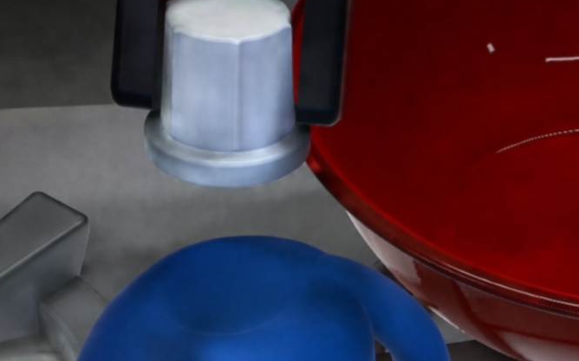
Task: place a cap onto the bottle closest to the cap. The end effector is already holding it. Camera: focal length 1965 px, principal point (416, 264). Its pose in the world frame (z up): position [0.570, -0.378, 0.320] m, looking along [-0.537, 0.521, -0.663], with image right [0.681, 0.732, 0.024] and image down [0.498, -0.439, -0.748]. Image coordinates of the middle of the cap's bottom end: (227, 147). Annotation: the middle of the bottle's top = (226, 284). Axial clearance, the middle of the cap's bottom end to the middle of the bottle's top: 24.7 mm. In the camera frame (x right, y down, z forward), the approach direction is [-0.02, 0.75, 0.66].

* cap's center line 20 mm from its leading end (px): (228, 33)
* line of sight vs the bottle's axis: 48 deg
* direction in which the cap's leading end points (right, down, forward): [-0.05, 0.84, 0.54]
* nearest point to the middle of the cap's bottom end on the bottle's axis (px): (220, 168)
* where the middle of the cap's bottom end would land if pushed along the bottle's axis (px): (233, 264)

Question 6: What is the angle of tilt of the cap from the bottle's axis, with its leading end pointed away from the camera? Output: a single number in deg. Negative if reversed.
-9

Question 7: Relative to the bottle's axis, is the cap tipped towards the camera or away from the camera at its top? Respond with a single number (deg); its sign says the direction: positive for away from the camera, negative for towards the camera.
+9

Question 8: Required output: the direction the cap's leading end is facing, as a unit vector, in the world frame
[0.09, -0.13, -0.99]

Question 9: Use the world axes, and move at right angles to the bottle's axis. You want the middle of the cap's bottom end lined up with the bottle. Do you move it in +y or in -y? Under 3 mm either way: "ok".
-y

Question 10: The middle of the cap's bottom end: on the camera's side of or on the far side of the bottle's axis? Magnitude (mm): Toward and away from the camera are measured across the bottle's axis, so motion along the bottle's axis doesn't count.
far side, 5.1 mm

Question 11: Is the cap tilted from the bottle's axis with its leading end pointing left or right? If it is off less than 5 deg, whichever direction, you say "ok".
ok

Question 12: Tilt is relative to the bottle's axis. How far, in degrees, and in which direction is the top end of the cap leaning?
3° to the right

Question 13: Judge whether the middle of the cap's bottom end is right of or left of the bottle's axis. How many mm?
right, 1.4 mm

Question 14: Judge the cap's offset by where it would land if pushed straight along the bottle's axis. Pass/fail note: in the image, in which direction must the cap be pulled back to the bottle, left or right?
Left
